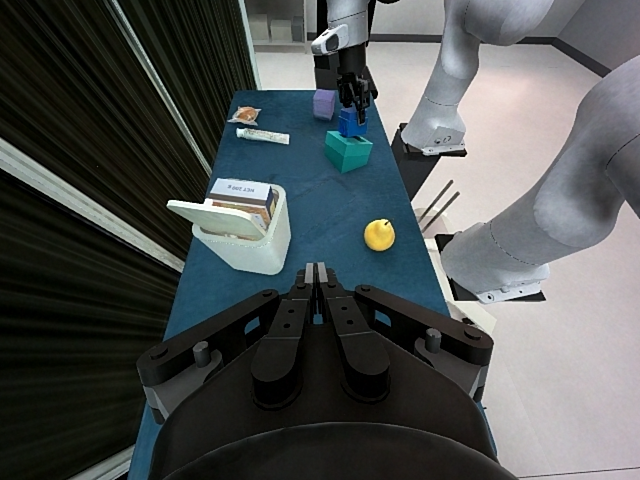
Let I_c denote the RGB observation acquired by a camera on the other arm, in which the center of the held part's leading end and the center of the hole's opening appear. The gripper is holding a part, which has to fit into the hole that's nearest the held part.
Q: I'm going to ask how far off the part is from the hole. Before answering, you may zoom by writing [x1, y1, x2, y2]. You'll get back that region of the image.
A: [320, 70, 420, 170]
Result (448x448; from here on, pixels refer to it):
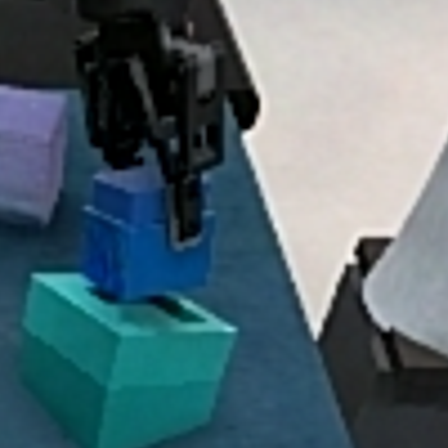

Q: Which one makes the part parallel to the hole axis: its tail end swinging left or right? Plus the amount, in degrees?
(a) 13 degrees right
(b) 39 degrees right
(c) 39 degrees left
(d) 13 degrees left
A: a

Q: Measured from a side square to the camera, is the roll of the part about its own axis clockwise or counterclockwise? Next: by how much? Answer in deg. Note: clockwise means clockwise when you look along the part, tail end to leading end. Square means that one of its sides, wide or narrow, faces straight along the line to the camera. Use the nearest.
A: 30 degrees counterclockwise
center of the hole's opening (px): (146, 305)
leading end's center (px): (143, 280)
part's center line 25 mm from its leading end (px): (146, 240)
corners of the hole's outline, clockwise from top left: (82, 288), (153, 287), (211, 322), (139, 324)
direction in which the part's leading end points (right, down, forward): [0.05, 0.72, 0.70]
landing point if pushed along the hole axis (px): (139, 298)
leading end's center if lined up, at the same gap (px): (151, 287)
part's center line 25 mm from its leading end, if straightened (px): (154, 240)
